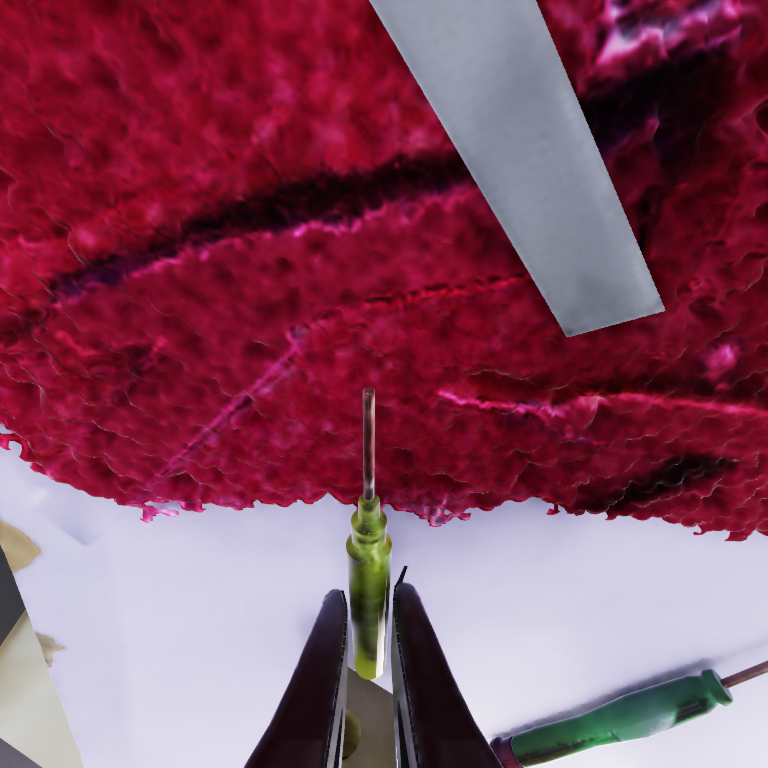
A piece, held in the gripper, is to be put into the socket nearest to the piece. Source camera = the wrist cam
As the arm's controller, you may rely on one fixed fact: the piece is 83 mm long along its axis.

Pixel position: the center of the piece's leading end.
(370, 663)
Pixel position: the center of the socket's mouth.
(337, 733)
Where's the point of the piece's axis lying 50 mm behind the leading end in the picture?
(369, 534)
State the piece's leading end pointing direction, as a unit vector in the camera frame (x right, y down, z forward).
[-0.01, 0.84, 0.55]
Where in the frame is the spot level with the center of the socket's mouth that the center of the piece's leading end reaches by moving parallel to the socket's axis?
(371, 697)
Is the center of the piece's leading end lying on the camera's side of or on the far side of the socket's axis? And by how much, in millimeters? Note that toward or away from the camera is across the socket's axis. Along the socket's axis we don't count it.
Far side, 7 mm
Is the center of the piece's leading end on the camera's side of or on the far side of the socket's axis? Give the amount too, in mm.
Far side, 7 mm
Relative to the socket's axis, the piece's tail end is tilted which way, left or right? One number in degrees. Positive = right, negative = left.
0
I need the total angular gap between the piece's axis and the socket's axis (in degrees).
0°
